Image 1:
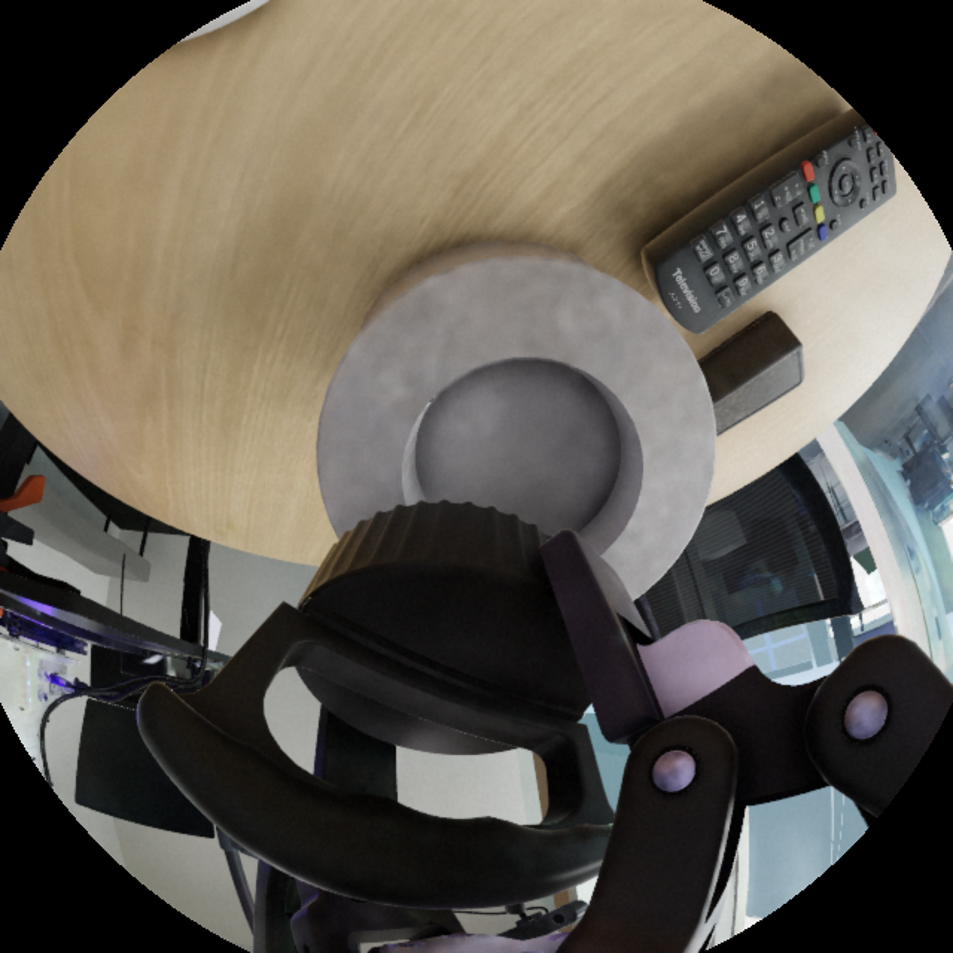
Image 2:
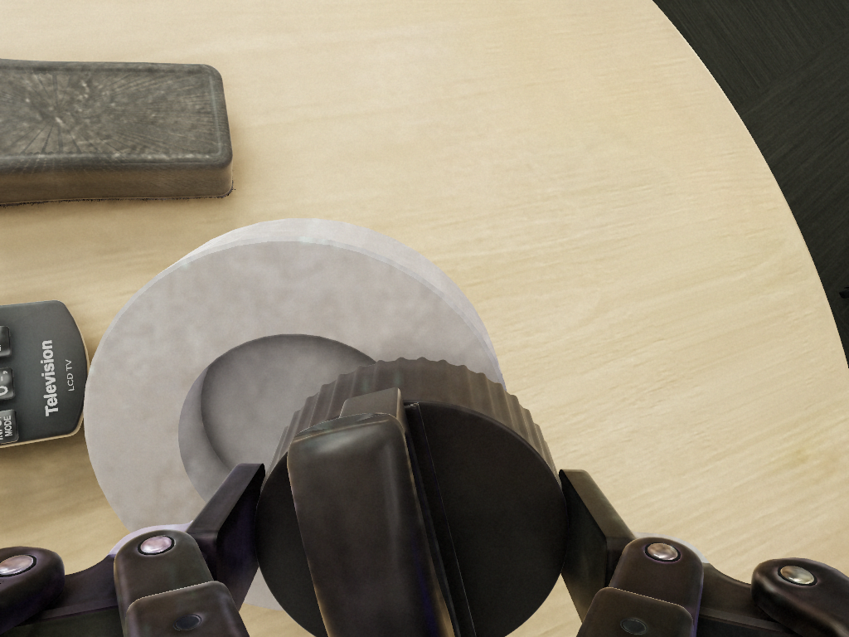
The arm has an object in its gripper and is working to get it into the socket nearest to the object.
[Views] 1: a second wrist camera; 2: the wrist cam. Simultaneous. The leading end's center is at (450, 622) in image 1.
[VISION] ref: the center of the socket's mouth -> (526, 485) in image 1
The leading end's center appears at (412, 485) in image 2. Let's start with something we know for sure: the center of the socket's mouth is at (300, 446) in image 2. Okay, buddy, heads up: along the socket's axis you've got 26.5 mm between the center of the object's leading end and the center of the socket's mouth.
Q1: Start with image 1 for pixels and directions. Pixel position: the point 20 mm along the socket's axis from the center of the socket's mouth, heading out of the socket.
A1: (535, 519)

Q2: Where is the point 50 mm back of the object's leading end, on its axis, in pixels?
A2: (428, 820)

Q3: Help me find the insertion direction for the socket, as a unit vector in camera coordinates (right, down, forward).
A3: [0.03, -0.36, 0.93]

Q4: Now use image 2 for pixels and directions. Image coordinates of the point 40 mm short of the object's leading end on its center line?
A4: (412, 612)

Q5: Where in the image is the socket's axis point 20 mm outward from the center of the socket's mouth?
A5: (286, 488)

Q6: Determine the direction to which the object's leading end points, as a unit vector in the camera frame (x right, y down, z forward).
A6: [-0.02, -0.33, 0.94]

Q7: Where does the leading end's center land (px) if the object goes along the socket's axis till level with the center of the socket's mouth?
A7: (413, 431)

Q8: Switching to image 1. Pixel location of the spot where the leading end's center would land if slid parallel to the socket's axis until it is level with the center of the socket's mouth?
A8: (457, 562)

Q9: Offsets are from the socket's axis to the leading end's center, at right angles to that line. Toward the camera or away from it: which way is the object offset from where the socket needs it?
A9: Away

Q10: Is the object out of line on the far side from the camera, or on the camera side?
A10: On the far side from the camera, 26 mm.

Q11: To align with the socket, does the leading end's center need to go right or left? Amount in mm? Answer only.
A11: Right, 20 mm

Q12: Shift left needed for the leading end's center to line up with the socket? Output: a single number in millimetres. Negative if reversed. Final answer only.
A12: -20

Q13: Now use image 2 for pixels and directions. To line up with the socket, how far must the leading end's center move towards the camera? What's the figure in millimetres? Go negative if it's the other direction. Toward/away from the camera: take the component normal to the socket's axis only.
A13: -11

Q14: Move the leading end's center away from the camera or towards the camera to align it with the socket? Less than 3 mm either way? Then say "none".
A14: Away
